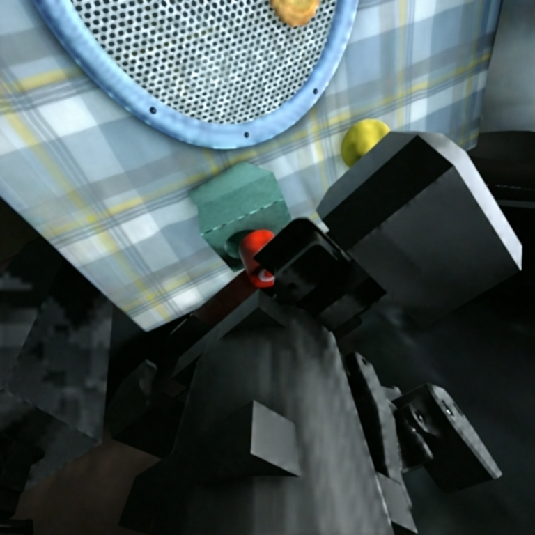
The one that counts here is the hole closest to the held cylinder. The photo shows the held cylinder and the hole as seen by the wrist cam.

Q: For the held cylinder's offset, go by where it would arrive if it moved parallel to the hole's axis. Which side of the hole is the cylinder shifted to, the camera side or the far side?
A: The camera side, 3.4 mm.
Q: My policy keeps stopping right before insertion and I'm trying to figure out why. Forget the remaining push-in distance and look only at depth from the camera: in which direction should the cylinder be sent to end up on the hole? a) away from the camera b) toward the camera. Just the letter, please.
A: a
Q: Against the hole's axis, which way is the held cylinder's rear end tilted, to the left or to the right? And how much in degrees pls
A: right, 7°
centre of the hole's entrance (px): (245, 245)
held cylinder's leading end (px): (257, 245)
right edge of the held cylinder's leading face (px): (275, 238)
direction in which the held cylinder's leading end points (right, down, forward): [-0.34, -0.72, 0.60]
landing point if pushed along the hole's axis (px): (256, 239)
